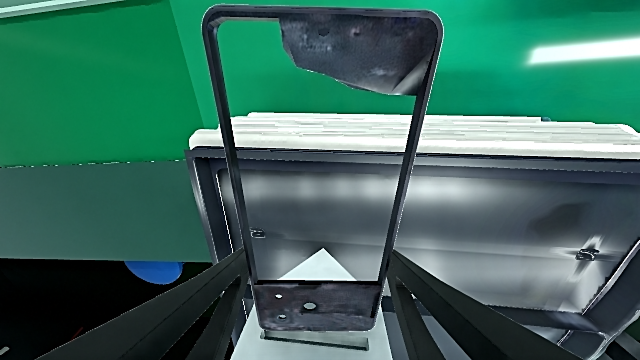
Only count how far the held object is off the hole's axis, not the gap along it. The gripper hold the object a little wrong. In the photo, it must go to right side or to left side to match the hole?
Left side
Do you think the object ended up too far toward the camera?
Yes
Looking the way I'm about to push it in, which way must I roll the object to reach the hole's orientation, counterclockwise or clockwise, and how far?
Clockwise, 5°.
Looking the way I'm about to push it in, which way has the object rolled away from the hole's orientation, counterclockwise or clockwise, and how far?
Counterclockwise, 5°.
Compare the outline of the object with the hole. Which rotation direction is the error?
Counterclockwise
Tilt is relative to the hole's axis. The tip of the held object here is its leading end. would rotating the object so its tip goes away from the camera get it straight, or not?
no
